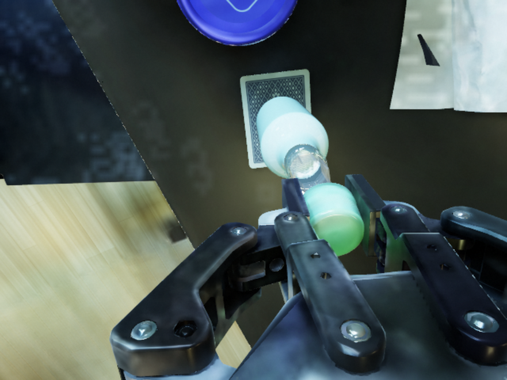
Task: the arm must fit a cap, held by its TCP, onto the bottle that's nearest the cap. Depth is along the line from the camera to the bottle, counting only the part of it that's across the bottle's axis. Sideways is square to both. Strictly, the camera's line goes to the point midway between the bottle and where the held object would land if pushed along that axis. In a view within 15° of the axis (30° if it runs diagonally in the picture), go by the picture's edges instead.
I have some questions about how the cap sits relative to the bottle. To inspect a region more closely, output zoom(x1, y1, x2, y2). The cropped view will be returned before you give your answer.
zoom(260, 130, 400, 270)
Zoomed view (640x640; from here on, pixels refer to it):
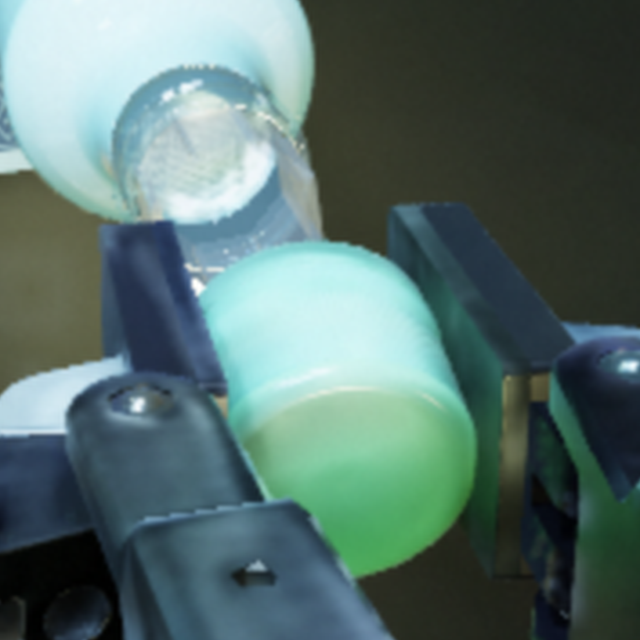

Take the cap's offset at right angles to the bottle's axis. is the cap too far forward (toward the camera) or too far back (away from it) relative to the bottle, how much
too far back, 1.7 mm

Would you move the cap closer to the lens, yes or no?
Yes

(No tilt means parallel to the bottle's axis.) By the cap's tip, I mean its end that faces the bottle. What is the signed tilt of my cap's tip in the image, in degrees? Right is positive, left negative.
6°

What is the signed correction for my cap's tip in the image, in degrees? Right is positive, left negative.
-6°

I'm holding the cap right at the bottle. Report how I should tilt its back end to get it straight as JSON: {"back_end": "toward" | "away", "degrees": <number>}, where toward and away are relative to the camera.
{"back_end": "toward", "degrees": 9}

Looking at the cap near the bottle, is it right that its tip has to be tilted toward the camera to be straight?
No

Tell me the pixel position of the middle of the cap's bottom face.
[300, 350]

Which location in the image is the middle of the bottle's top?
[237, 224]

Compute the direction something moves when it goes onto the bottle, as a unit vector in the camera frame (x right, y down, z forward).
[-0.03, -0.37, 0.93]

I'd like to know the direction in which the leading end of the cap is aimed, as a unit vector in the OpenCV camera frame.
[-0.01, -0.53, 0.85]

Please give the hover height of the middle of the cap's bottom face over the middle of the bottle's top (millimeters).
32.4

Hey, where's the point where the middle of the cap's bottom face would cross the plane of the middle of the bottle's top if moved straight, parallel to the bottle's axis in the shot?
[240, 237]
